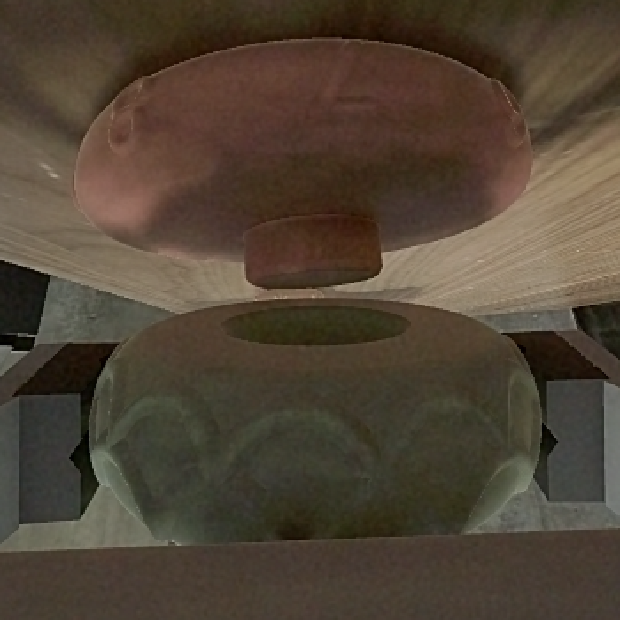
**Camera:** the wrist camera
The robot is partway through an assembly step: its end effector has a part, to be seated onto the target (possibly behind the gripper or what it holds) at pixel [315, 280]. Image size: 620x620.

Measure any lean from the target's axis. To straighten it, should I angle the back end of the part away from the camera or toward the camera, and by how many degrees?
Toward the camera, 13 degrees
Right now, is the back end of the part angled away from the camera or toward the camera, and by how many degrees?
Away from the camera, 13 degrees
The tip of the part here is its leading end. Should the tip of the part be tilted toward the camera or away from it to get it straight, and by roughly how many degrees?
Away from the camera, 13°
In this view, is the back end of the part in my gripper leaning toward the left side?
Yes
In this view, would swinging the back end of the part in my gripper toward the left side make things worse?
Yes
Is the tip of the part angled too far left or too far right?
Too far right
